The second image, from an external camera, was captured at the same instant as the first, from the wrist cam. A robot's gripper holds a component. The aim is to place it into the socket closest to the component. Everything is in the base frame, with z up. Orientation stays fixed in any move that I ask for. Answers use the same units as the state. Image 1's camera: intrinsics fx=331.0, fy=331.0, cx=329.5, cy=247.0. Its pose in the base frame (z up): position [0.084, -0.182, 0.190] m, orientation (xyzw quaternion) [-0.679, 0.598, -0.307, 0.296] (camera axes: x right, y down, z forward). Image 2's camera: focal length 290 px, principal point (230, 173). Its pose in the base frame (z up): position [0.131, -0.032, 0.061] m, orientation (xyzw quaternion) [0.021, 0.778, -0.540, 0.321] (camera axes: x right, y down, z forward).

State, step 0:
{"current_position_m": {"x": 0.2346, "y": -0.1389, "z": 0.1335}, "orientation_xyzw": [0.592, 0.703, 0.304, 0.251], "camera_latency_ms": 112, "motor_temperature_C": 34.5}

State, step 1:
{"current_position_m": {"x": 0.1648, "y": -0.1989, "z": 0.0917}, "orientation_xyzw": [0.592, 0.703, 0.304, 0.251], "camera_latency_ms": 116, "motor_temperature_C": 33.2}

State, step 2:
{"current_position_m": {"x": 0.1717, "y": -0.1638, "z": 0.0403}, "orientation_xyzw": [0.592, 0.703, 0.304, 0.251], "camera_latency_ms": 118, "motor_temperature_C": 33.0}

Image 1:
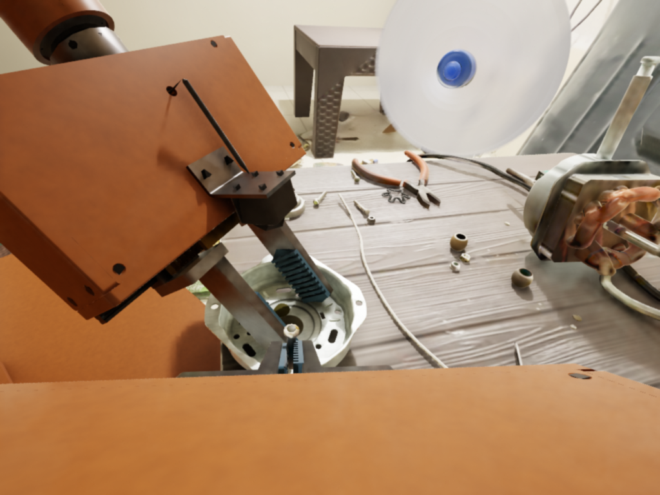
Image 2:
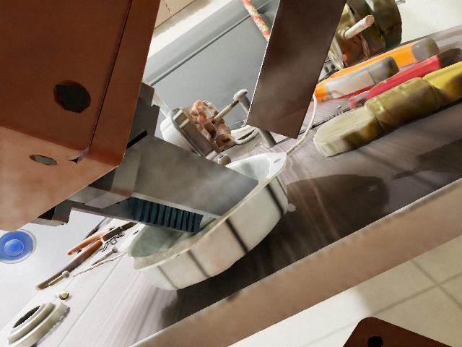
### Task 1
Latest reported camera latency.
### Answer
118 ms
